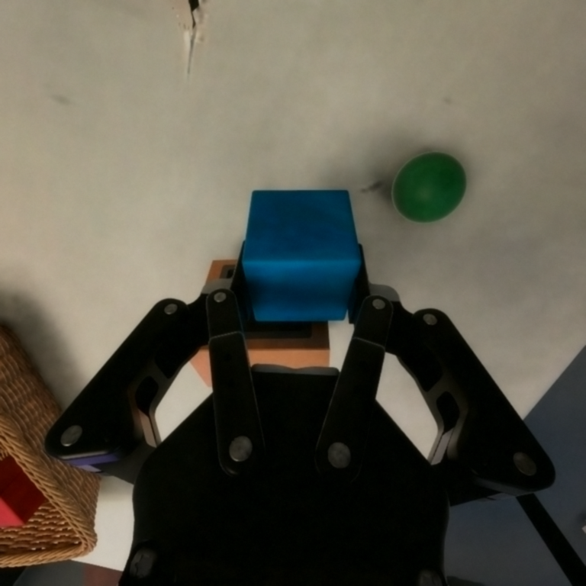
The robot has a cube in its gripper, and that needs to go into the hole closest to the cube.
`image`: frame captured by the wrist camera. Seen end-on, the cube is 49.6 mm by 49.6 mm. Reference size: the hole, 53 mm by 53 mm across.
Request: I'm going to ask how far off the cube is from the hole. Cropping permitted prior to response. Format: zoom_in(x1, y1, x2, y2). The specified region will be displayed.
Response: zoom_in(170, 160, 450, 440)
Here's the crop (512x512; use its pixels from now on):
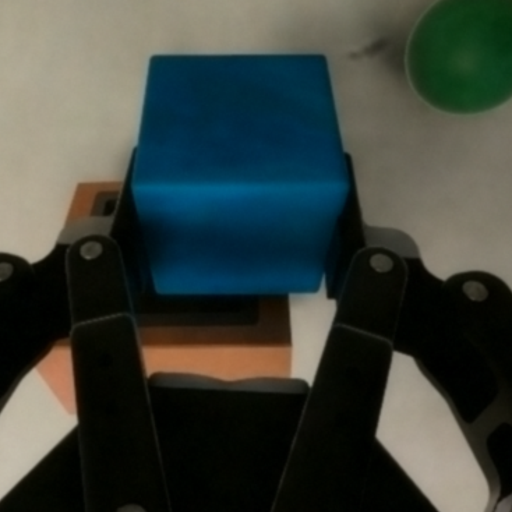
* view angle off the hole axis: 42°

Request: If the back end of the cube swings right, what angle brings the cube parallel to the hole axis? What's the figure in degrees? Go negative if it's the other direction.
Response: -3
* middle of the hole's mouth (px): [167, 249]

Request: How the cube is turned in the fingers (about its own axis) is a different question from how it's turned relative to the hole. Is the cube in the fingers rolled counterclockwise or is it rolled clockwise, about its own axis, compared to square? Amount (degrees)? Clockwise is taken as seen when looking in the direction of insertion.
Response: 3° counterclockwise
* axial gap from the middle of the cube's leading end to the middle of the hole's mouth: 9 mm
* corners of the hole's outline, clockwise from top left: [106, 199], [243, 194], [243, 312], [75, 315]
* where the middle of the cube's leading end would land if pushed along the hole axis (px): [237, 247]

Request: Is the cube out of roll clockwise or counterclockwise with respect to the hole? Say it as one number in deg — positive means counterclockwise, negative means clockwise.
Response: +1

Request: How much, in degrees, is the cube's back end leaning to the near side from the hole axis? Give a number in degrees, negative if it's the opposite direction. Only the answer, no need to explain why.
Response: +7

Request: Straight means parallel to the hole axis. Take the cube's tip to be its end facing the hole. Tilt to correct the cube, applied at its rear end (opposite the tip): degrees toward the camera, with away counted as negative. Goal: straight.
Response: -7°

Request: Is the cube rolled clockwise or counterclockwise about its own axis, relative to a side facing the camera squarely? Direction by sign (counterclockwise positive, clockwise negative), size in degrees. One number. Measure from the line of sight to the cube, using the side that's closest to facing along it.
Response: +2

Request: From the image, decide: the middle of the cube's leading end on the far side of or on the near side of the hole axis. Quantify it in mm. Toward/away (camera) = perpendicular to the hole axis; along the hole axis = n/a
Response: 4 mm to the near side

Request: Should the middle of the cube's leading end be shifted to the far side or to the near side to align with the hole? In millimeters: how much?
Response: 4 mm to the far side
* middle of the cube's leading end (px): [236, 229]
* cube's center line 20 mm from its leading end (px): [237, 190]
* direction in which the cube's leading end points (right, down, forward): [0.01, 0.57, 0.82]
